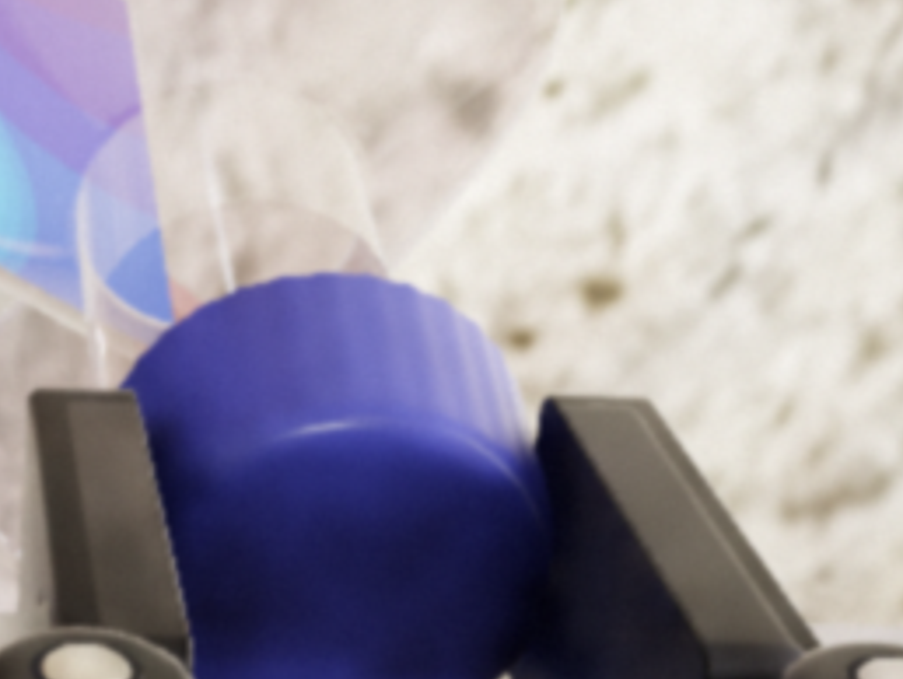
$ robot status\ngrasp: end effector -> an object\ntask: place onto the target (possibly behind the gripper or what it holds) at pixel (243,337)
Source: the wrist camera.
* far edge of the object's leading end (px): (342, 607)
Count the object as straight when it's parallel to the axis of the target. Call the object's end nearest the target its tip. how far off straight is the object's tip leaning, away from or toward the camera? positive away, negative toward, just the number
-2°
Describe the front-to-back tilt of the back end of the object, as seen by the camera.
Leaning away from the camera
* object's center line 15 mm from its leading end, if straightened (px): (338, 574)
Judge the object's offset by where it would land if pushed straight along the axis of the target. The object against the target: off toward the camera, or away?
toward the camera
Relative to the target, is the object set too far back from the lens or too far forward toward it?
Too far forward toward the lens, 4.3 mm.
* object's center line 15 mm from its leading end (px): (338, 579)
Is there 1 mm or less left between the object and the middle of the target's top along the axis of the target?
no
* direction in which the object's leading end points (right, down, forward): [0.01, -0.59, 0.81]
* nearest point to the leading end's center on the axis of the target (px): (275, 505)
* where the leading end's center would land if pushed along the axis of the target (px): (275, 284)
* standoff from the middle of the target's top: 23.8 mm
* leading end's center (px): (311, 450)
